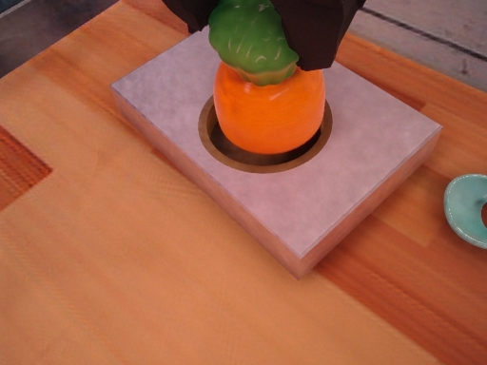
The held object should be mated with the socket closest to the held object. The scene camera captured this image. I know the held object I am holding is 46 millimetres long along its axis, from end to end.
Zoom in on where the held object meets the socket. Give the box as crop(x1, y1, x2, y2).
crop(150, 0, 400, 250)
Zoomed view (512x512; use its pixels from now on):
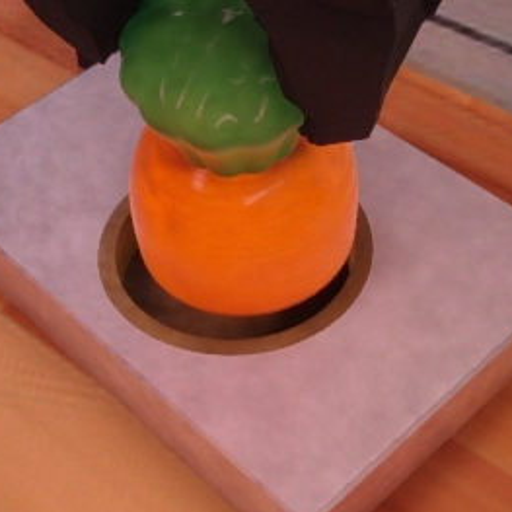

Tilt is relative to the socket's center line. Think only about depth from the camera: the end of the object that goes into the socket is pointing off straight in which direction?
Away from the camera

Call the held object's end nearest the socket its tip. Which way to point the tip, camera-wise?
Toward the camera.

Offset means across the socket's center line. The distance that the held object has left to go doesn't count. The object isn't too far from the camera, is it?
Yes, it is.

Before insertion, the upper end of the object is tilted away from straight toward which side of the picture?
Left

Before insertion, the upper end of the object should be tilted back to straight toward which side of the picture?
Right
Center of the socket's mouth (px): [233, 242]
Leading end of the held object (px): [245, 225]
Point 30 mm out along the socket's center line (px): [227, 104]
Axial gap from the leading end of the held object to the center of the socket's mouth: 3.3 mm
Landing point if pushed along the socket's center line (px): [246, 238]
